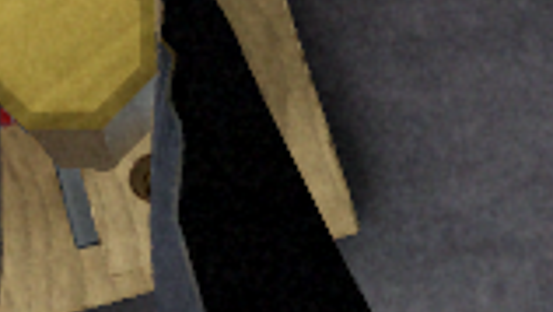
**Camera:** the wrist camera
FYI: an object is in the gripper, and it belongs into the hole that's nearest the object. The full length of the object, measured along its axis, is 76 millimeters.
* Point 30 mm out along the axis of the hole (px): (141, 166)

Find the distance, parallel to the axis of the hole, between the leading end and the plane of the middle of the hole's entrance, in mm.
Can't tell exactly from nearly end-on: roughly 19 to 37 mm. A look from the side would settle it.

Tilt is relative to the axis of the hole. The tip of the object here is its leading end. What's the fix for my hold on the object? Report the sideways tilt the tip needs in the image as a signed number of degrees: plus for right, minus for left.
4°
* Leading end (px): (102, 149)
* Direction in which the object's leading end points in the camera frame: [0.05, 0.20, 0.98]
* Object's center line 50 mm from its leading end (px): (83, 94)
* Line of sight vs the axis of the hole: 4°

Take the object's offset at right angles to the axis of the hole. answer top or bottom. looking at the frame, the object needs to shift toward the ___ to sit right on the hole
bottom
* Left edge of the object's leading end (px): (79, 149)
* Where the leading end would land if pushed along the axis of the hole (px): (121, 164)
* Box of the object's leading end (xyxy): [79, 126, 125, 172]
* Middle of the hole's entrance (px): (153, 177)
